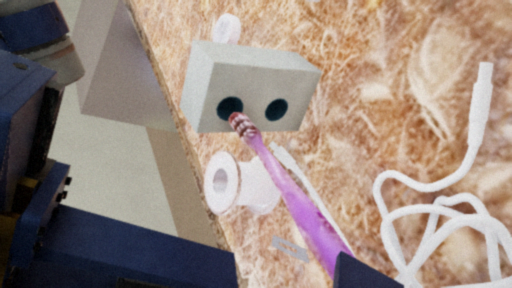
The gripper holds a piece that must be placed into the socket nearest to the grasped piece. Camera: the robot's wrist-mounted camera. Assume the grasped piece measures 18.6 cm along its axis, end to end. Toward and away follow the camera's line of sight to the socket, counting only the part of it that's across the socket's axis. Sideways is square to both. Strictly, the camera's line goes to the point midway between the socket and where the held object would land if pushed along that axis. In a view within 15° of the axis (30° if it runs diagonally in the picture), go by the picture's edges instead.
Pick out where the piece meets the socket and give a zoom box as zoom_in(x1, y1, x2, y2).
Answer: zoom_in(190, 60, 290, 160)
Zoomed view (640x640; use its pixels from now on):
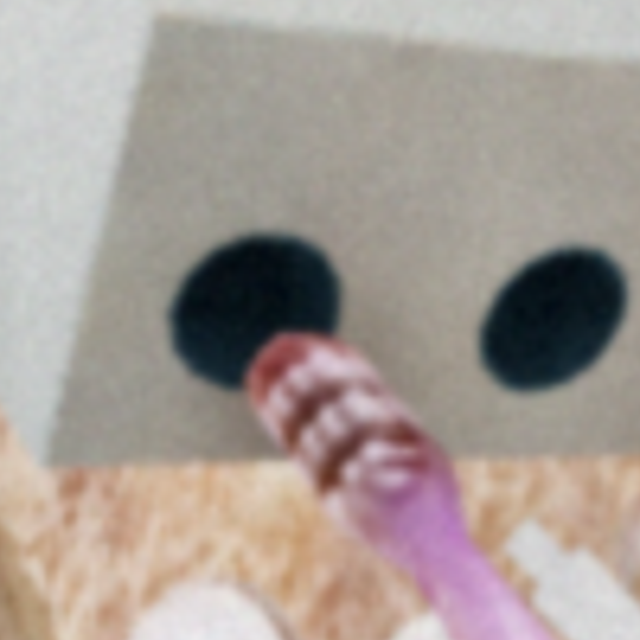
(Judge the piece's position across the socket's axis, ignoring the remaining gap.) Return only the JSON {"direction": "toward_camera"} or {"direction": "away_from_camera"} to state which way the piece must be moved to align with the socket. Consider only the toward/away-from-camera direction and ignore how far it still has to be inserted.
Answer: {"direction": "toward_camera"}
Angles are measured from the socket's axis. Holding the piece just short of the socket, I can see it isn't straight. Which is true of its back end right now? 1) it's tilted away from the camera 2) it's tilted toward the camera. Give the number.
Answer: 2
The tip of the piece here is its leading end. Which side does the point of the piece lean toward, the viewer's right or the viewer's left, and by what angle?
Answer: The viewer's right, 2°
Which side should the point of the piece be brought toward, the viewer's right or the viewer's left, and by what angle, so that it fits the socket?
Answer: The viewer's left, 2°
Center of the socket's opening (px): [257, 315]
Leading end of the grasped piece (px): [292, 358]
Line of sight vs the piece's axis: 38°
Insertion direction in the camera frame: [-0.46, -0.57, 0.68]
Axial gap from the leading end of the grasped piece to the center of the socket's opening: 3.5 mm
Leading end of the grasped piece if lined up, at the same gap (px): [270, 332]
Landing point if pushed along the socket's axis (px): [278, 341]
